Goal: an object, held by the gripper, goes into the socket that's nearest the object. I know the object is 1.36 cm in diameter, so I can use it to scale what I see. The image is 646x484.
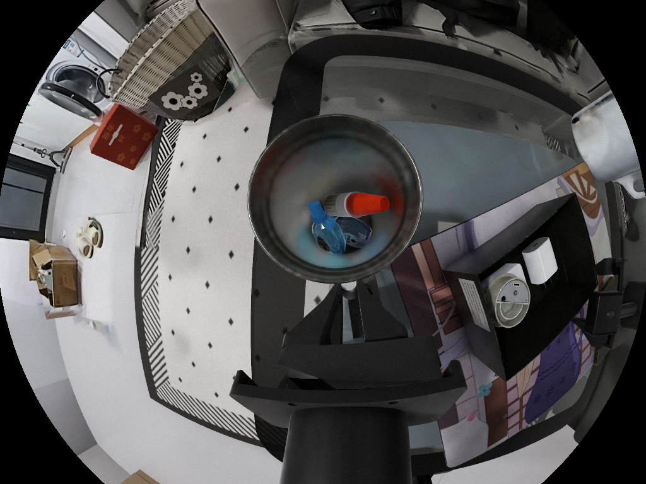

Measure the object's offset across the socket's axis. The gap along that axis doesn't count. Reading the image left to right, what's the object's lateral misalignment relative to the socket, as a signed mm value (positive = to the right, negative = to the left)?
-10.4 mm
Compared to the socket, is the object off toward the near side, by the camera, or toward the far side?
Toward the near side, 5.3 mm.
